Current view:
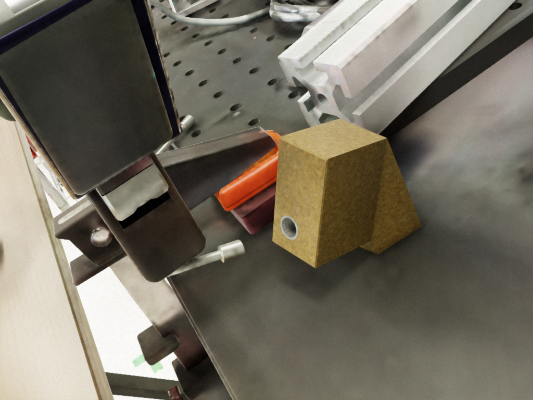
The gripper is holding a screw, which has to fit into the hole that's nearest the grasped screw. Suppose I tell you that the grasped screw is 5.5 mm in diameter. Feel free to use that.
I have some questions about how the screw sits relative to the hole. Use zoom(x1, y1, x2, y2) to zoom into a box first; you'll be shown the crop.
zoom(160, 140, 350, 330)
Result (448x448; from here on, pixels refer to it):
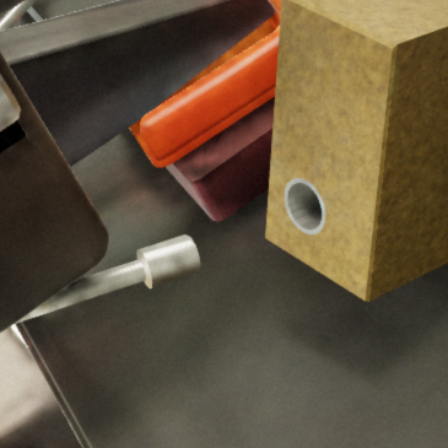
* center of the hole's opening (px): (304, 206)
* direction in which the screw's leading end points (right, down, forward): [0.90, -0.28, 0.32]
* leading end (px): (193, 253)
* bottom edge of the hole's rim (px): (314, 229)
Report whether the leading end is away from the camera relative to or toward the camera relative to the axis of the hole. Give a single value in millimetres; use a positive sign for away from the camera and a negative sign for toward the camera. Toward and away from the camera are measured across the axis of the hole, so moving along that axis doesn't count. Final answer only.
0.4
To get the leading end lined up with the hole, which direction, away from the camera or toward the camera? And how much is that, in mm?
0.4 mm toward
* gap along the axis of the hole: 20.8 mm
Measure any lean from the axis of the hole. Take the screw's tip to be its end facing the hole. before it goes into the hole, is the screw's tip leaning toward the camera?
yes
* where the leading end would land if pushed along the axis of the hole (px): (302, 206)
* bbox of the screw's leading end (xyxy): [185, 233, 201, 272]
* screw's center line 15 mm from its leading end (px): (90, 286)
